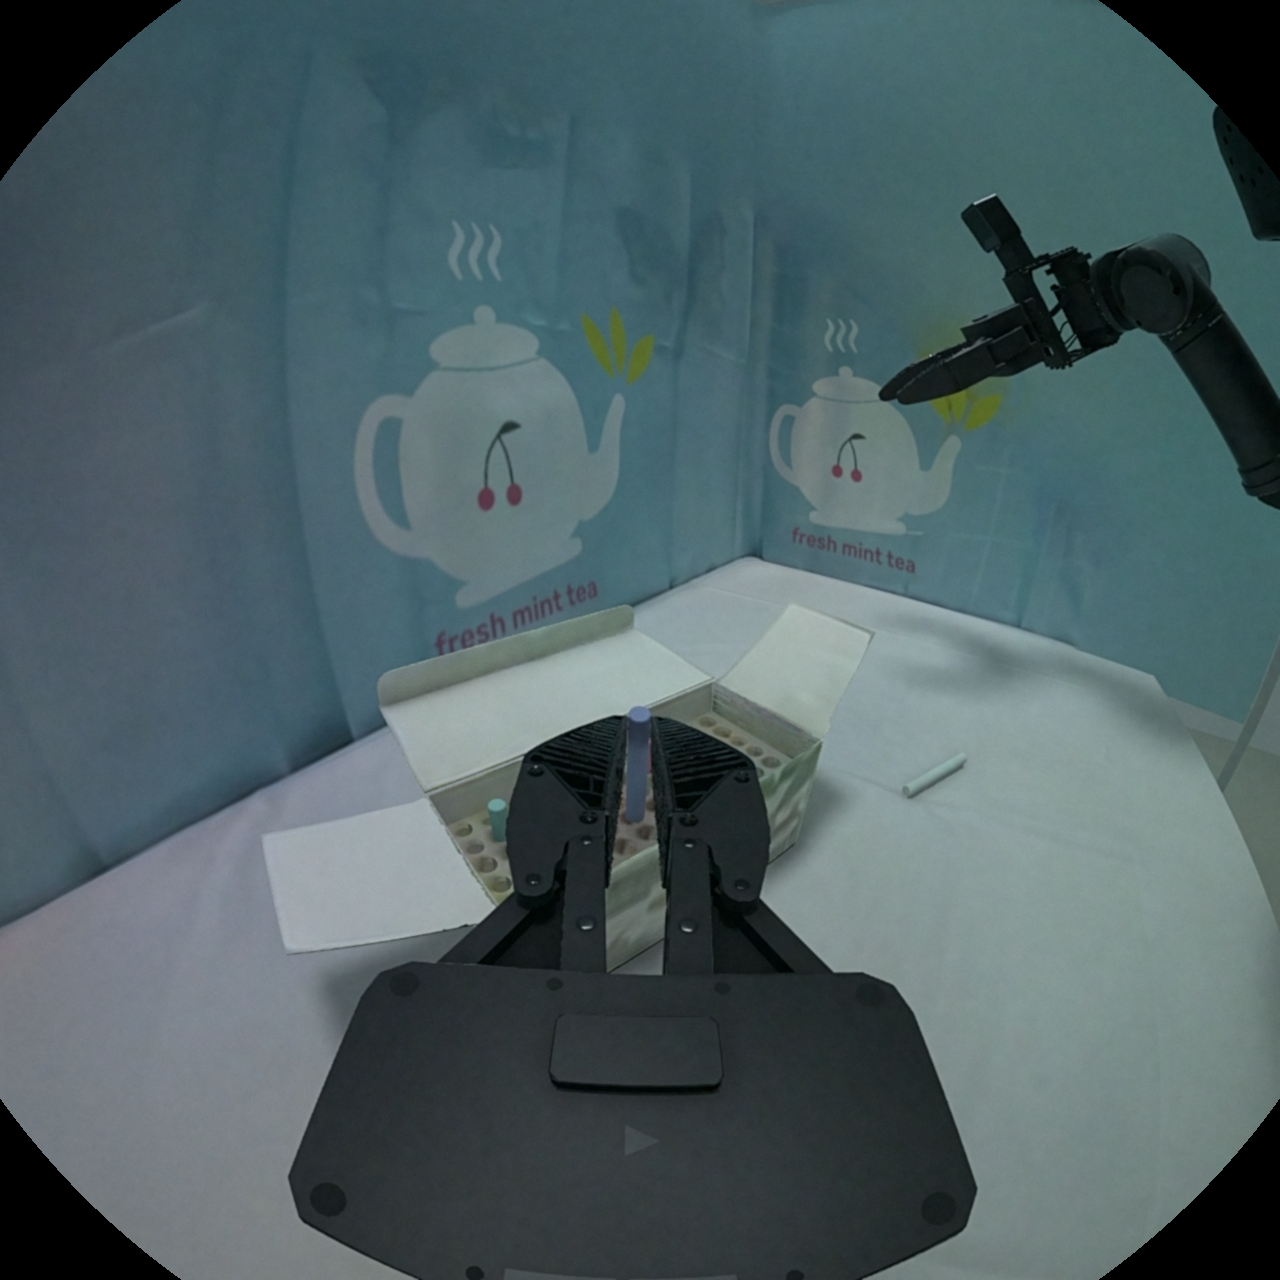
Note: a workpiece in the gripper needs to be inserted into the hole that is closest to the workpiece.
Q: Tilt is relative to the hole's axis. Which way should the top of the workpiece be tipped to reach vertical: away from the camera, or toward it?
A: away
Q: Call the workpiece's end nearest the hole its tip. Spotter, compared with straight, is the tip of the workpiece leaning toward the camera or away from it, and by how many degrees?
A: Away from the camera, 16.5°
